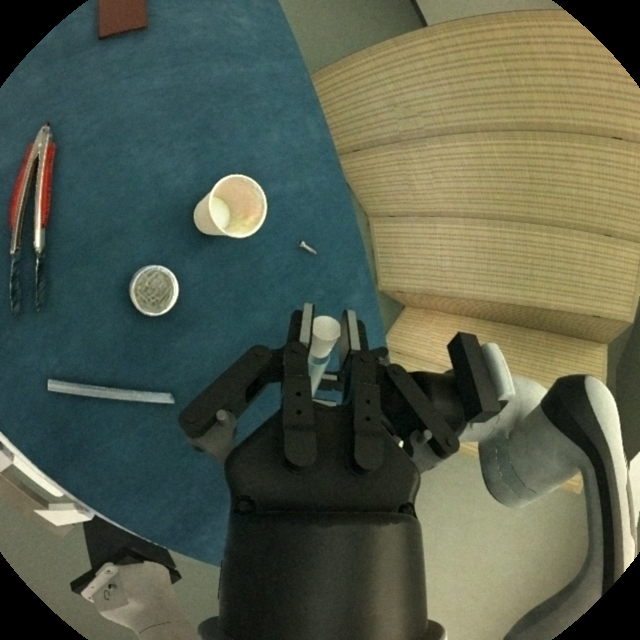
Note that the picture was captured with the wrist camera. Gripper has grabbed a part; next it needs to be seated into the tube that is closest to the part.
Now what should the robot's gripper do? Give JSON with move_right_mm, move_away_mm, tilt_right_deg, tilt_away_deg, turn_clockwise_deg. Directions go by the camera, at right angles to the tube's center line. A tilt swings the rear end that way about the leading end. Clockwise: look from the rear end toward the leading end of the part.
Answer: {"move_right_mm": 0.0, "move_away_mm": 6.5, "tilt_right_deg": 1, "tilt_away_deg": 2, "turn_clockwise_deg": 0}
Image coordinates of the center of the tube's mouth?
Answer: (317, 354)
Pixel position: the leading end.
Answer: (319, 349)
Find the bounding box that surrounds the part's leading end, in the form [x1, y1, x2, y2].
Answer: [308, 341, 329, 358]
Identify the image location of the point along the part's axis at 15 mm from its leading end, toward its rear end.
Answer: (322, 337)
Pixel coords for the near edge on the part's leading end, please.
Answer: (316, 357)
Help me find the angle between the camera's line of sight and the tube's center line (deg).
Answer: 37
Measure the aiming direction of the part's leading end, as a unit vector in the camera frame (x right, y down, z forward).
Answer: [-0.18, 0.65, 0.74]
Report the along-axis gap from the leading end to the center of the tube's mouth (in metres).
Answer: 0.0151
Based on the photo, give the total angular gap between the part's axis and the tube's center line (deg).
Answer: 2
